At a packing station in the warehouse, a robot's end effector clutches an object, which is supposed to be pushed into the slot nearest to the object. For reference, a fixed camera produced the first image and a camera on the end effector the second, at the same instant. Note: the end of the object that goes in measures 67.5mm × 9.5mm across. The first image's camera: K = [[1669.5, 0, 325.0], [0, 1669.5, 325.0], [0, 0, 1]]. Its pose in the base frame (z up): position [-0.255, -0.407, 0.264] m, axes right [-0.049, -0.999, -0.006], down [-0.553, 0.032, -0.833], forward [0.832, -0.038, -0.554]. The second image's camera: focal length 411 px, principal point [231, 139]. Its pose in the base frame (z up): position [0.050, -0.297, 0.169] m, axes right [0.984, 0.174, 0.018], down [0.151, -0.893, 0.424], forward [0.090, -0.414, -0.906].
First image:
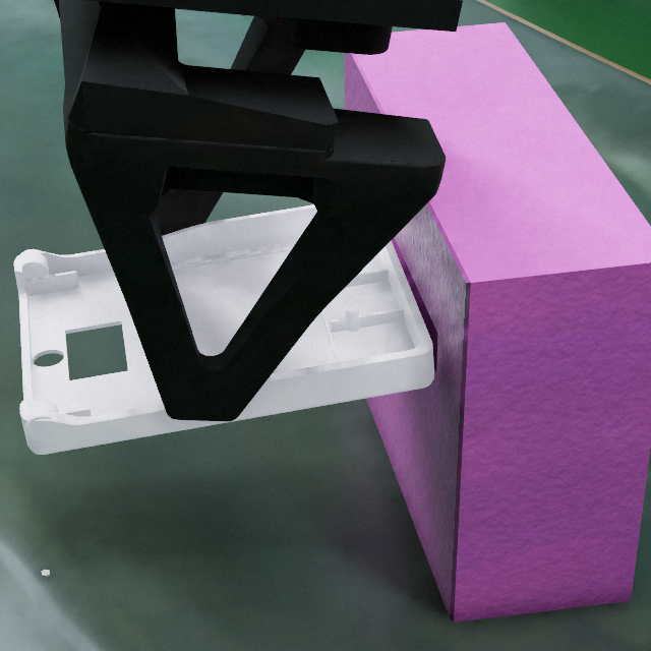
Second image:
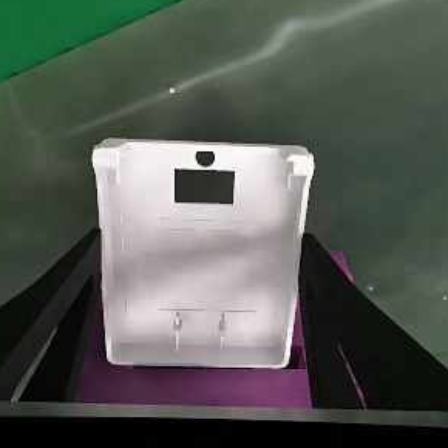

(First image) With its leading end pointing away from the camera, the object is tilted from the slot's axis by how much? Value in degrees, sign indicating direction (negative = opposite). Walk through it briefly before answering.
If it were straight, the object would be seen about 78° from end-on
It's seen about 82° from end-on
Its back end leans 82 - 78 = 4° away from the camera, so its leading end points toward the camera
Answer: -4
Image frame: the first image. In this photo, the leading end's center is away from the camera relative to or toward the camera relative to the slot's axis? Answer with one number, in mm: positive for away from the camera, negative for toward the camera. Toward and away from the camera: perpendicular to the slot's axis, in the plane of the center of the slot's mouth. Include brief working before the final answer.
The first image: leading end at [403, 284], slot at [400, 271]
The second image: leading end at [199, 356], slot at [216, 356]
Let g be the gap along the axis, d the offset away from the first image's camera, and s the offset downward in the first image
s ≈ 3.0 mm
In the first image it looks -0.4 mm out along the axis: 0.98 g + 0.21 d = -0.4
In the second image it looks -6.9 mm across the axis (right is positive): 0.84 d - 0.55 s = -6.9
Solving: g = 0.9 mm, d = -6.2 mm
Answer: -6.2
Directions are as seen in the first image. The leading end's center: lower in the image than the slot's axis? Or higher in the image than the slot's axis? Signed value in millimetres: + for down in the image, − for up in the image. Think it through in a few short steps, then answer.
Leading end at [403, 284], slot at [400, 271]
Gap along the axis ≈ 0.9 mm
Pushed straight in, it lands at [407, 283]
Its miss has a component of 13.1 px down in the image
Scale that way ≈ 4.37 px/mm
Offset = 13.1 / 4.37 = 3.0 mm
Answer: 3.0
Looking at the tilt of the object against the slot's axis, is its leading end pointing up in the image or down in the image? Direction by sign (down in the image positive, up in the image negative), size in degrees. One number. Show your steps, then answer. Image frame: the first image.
Leading end at [403, 284]
50 mm back along its center line: [185, 320]
If it were straight, that would be at [184, 308]
The difference has a component of 12.7 px down in the image
At about 4.48 px/mm, that's 12.7 / 4.48 = 2.8 mm
Its back end leans asin(2.8 / 50) = 3° that way, so its leading end points up in the image
Answer: -3
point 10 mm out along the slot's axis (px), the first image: [358, 275]
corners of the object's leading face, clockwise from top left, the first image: [373, 195], [435, 348], [437, 384], [376, 229]
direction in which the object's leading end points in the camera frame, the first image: [0.98, -0.17, 0.10]
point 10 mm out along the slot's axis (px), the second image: [217, 338]
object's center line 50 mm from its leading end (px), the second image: [202, 246]
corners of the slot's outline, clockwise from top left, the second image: [131, 344], [302, 345], [306, 369], [125, 368]
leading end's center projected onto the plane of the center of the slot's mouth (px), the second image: [199, 358]
